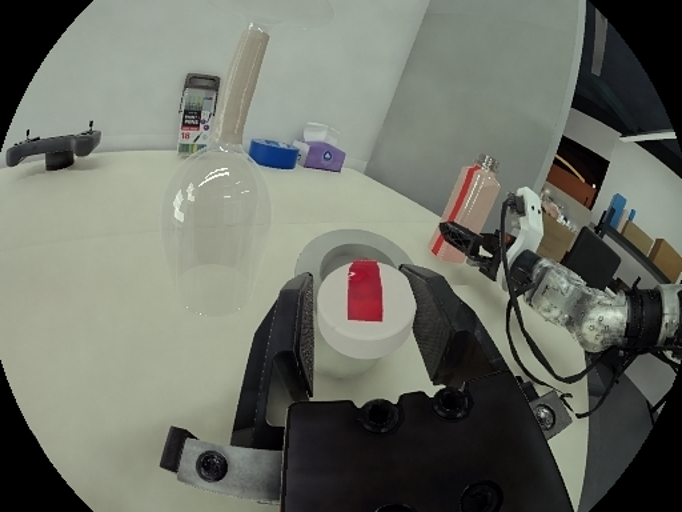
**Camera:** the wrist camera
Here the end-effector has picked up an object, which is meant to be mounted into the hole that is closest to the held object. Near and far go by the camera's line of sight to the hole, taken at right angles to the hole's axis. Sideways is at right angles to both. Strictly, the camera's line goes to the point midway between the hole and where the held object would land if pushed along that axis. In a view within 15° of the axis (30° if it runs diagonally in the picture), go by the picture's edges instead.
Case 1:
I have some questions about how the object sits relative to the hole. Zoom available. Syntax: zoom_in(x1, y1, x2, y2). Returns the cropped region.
zoom_in(200, 230, 480, 510)
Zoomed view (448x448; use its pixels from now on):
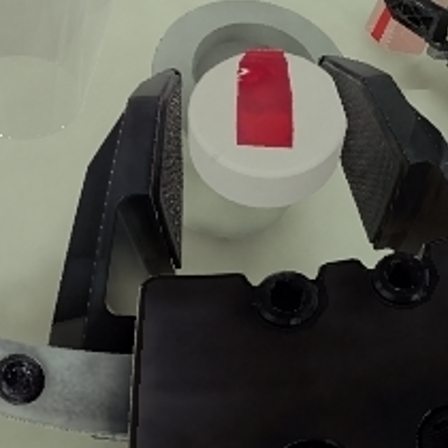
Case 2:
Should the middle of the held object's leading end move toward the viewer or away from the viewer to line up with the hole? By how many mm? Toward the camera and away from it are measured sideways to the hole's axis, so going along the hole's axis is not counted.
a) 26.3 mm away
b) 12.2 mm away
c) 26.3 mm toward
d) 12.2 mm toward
a
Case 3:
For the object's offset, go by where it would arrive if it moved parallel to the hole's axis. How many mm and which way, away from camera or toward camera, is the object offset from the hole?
26.3 mm toward the camera.
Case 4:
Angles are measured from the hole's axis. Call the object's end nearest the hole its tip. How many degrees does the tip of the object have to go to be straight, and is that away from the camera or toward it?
2.4°, away from the camera
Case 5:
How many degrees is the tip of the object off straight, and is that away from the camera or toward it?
2.4°, toward the camera
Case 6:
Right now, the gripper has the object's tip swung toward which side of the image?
Right
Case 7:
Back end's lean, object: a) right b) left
b
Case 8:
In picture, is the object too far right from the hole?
Yes
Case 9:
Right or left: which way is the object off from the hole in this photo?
It's off to the right.
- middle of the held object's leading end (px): [266, 138]
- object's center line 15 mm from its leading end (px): [269, 102]
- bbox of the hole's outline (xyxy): [192, 22, 318, 125]
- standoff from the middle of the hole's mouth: 6.6 mm
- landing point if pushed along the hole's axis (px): [260, 148]
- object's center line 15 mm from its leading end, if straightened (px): [280, 108]
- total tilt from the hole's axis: 11.2 degrees
